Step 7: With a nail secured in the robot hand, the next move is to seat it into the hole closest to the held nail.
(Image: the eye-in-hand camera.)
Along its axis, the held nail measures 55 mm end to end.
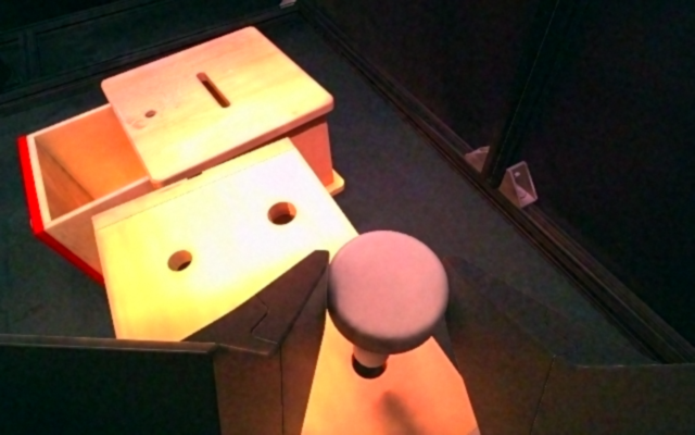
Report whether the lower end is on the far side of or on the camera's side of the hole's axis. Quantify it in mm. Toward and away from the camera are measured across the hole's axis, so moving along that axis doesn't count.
camera's side, 4 mm

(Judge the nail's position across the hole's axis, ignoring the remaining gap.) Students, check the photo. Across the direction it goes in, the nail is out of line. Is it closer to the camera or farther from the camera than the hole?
Closer

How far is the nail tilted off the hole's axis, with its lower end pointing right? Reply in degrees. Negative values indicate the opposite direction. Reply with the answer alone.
-4

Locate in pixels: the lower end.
(371, 348)

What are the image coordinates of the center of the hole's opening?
(369, 360)

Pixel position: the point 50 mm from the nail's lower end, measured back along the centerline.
(386, 287)

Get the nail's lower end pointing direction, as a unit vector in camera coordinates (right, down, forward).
[-0.03, 0.60, 0.80]

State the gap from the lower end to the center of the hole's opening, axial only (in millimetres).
27 mm

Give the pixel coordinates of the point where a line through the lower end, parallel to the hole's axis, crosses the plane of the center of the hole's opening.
(371, 369)
